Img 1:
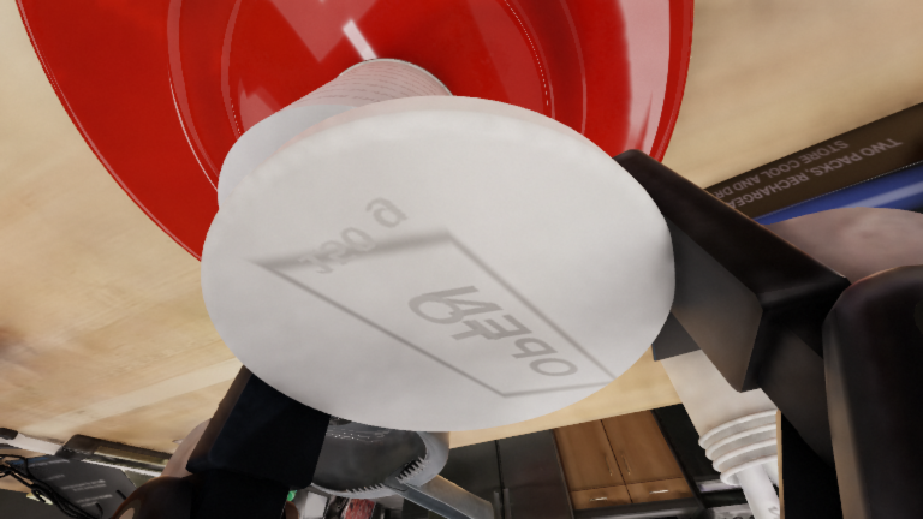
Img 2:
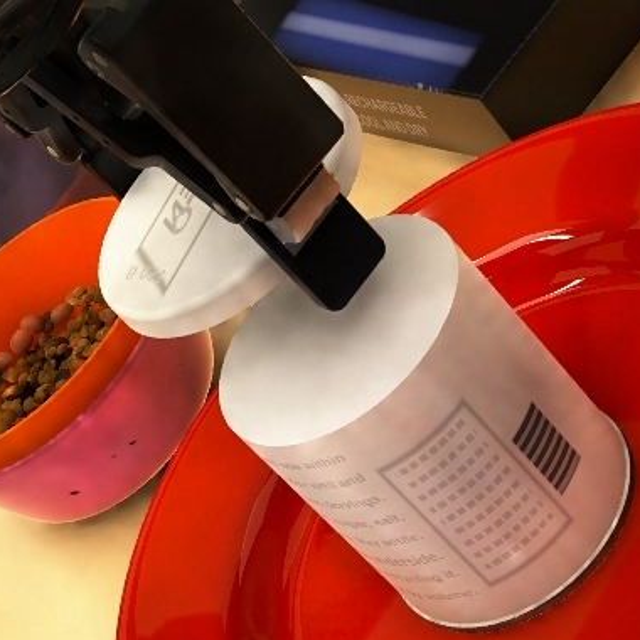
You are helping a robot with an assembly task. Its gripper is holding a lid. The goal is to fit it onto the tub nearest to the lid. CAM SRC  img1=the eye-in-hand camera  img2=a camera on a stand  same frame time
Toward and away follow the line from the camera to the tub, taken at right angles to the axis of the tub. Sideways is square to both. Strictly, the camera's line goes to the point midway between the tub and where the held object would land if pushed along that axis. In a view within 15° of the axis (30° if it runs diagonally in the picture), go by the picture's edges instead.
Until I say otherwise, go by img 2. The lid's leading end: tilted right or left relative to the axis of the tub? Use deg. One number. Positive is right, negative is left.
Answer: 1
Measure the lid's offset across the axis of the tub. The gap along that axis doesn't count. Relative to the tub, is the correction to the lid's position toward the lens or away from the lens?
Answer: Toward the lens
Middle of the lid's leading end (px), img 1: (446, 311)
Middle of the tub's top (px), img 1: (363, 244)
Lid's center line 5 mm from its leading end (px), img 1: (446, 330)
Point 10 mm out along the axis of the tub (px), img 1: (355, 266)
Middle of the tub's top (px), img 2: (333, 326)
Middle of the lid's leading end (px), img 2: (235, 214)
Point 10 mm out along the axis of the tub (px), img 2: (310, 302)
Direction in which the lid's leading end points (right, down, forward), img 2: [0.64, 0.58, 0.50]
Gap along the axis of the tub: 29.5 mm
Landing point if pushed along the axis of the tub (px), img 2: (303, 285)
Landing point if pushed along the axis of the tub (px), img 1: (446, 231)
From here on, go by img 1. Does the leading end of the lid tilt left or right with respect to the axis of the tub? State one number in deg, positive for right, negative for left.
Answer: 1
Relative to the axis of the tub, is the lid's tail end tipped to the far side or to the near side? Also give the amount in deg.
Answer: 0°
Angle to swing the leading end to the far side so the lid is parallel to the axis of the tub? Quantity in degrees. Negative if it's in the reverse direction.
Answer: 0
